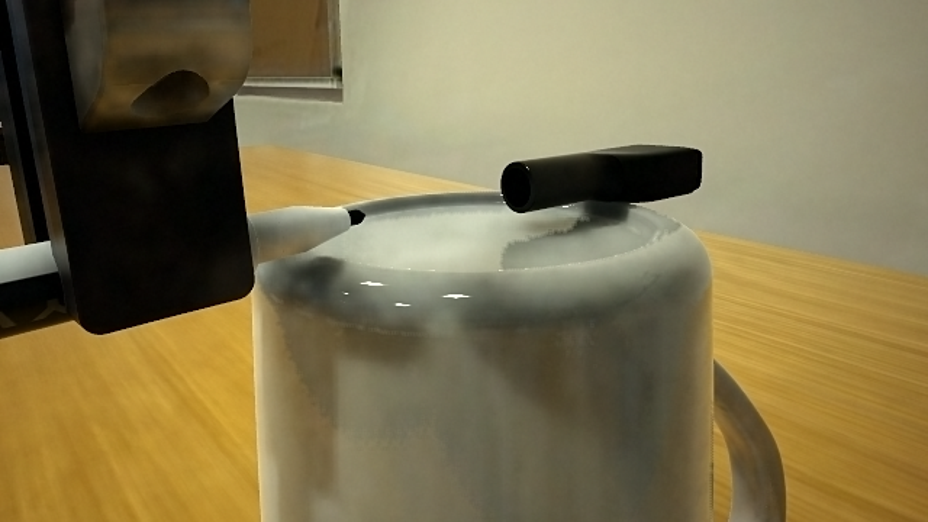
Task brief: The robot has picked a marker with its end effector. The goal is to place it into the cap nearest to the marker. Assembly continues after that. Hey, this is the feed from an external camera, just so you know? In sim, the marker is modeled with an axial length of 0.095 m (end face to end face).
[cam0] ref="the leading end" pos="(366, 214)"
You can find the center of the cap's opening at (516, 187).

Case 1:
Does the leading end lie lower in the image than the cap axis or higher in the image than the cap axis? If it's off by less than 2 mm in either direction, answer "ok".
ok
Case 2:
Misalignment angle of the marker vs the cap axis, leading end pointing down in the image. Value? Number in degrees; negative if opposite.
-2.3
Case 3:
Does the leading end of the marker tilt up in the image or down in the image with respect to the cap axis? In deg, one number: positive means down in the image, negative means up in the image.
-2.3
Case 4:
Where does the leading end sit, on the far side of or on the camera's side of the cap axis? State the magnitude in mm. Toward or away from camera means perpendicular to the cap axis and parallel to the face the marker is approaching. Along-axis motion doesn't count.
1.7 mm to the camera's side
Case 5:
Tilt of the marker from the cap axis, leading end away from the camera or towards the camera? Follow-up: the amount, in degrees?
3.2° away
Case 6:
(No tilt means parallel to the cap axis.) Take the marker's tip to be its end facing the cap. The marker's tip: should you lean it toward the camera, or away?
toward
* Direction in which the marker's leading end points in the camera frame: [0.74, -0.22, 0.64]
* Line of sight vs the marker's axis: 56.7°
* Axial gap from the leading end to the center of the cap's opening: 34.1 mm
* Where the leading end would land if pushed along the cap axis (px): (523, 188)
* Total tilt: 3.9°
